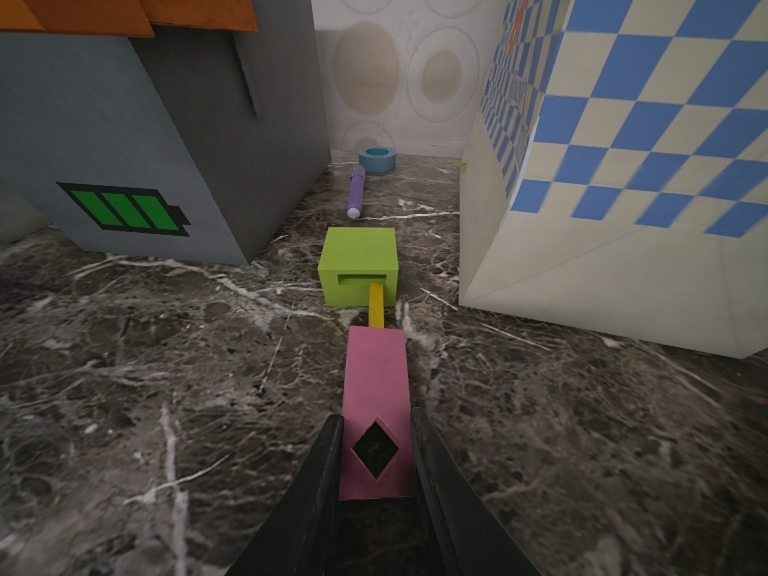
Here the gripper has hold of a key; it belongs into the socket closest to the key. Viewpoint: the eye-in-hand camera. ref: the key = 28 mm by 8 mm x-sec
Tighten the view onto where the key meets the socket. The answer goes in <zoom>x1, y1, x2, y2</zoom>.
<zoom>250, 210, 530, 490</zoom>
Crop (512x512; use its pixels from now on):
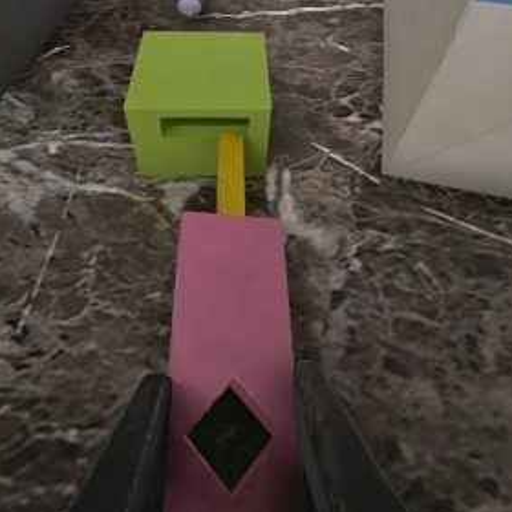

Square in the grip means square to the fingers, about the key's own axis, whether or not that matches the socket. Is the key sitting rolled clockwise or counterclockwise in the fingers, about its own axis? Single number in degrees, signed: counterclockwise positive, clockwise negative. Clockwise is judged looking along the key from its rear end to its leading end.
-12

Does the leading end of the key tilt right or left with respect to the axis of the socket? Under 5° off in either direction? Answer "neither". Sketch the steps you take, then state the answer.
Leading end at [230, 135]
50 mm back along its center line: [230, 288]
If it were straight, that would be at [230, 279]
The difference has a component of 1.7 px right
At about 3.98 px/mm, that's 1.7 / 3.98 = 0.4 mm
Its rear end leans asin(0.4 / 50) = 0° that way
Answer: neither

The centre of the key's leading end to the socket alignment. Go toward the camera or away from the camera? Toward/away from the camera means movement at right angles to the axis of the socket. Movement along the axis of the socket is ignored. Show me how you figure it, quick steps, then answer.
Leading end at [230, 135], socket at [205, 127]
Gap along the axis ≈ 0.8 mm
Pushed straight in, it lands at [230, 133]
Its miss has a component of 5.0 px away from the camera
Scale that way ≈ 2.17 px/mm
Offset = 5.0 / 2.17 = 2.3 mm
Answer: toward

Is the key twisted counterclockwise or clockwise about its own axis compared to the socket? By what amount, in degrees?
clockwise, 11°

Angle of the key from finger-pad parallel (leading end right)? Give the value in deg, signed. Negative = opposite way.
1

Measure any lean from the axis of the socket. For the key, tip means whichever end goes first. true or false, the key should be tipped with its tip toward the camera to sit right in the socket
false

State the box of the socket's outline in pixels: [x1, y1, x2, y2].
[159, 117, 250, 137]

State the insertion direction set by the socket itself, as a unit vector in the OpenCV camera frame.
[-0.02, -0.72, 0.69]

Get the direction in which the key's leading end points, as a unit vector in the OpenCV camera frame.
[-0.02, -0.80, 0.61]

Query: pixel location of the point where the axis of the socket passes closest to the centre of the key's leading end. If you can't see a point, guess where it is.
[205, 129]
